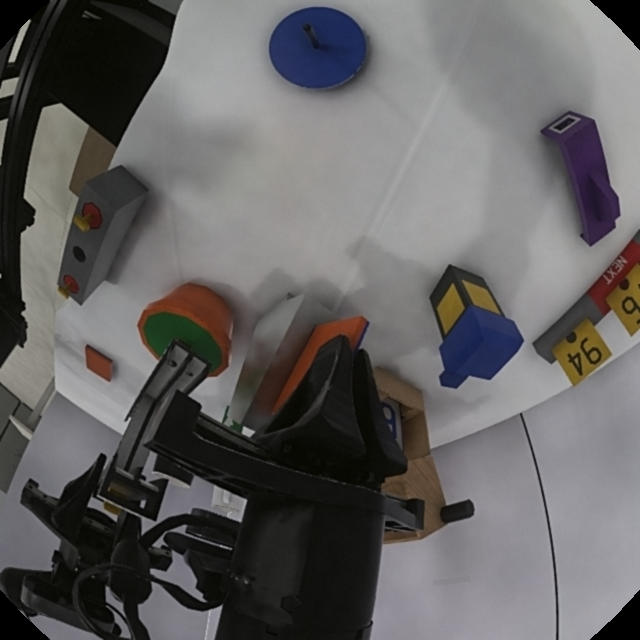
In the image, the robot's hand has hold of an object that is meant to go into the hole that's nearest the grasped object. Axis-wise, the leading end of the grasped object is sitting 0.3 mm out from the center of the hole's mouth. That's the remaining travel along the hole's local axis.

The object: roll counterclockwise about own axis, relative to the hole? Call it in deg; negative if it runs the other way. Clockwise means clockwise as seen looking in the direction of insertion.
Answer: -2.4
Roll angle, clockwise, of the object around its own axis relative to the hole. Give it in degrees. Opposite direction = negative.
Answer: 2.4
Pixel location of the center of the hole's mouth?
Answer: [298, 374]
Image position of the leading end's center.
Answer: [298, 370]
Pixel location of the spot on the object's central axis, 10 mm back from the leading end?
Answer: [306, 370]
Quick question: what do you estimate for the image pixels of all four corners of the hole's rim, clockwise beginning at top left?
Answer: [313, 327], [322, 333], [281, 423], [270, 418]
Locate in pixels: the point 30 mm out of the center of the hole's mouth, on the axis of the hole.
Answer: [322, 375]
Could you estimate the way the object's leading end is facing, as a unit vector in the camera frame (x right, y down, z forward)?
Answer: [-0.55, 0.14, 0.83]
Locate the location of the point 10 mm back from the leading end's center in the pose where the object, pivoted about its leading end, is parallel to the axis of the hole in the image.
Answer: [306, 370]
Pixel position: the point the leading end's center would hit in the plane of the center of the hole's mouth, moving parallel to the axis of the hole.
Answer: [298, 370]
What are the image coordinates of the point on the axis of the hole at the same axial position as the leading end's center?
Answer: [298, 374]
